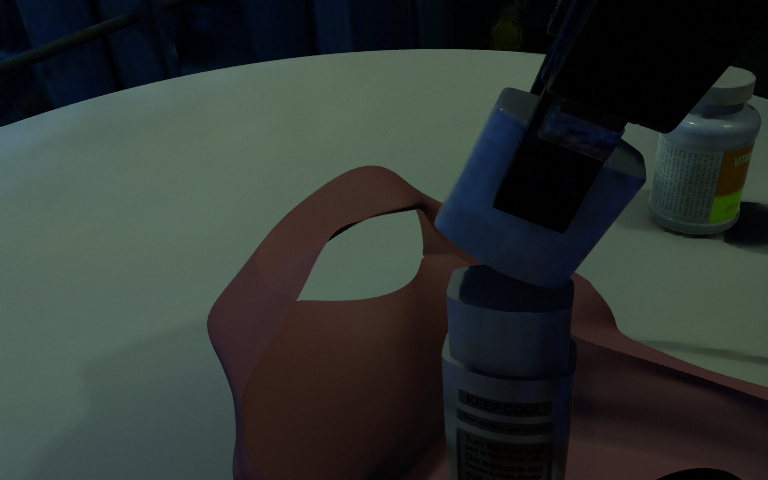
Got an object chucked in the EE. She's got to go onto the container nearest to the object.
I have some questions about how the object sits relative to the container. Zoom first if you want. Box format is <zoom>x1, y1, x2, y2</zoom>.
<zoom>350, 130, 620, 400</zoom>
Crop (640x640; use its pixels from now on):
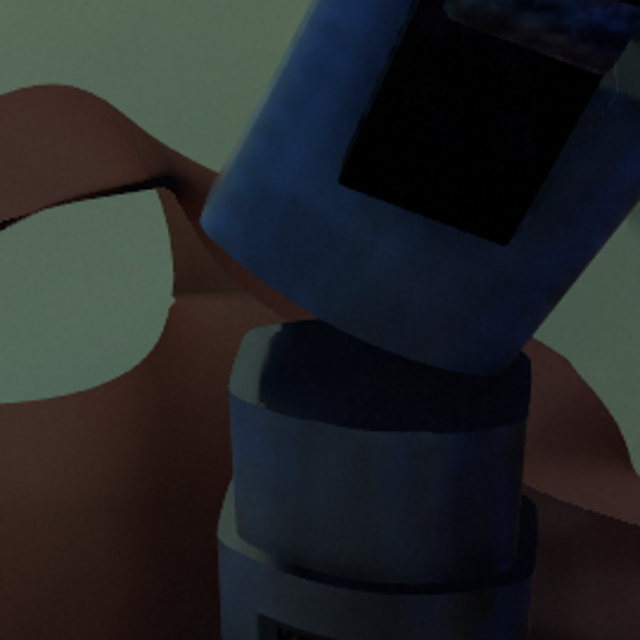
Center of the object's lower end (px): (357, 269)
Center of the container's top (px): (379, 372)
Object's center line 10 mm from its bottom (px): (392, 215)
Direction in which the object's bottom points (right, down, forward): [-0.36, 0.72, 0.59]
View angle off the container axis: 52.9°
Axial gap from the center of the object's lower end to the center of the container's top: 13.2 mm
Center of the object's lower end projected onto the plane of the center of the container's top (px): (356, 348)
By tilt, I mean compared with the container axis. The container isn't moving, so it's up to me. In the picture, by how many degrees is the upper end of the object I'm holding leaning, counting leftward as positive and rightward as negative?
-26.8°
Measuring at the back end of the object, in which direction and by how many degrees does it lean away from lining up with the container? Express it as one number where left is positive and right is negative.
-26.8°
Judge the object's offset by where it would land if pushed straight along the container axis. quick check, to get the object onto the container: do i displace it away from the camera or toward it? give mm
toward the camera, 5.3 mm
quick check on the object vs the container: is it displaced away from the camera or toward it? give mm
away from the camera, 5.3 mm
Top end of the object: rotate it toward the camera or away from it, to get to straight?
Away
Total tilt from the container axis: 26.9°
